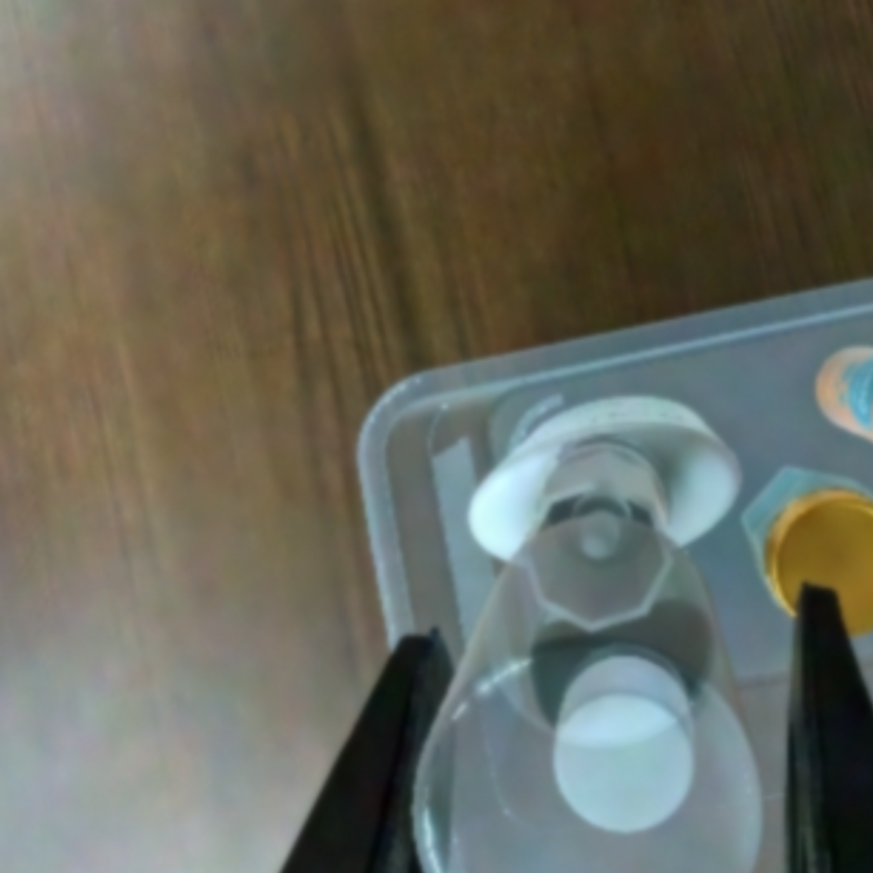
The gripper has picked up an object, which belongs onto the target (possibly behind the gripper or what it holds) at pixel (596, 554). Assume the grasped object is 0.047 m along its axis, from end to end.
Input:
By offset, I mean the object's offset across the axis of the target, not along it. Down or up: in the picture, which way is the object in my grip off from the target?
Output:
down

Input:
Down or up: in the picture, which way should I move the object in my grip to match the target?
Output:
up

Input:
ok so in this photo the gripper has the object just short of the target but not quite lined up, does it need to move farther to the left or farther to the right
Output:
farther to the left

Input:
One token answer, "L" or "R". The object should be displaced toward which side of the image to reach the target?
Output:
L
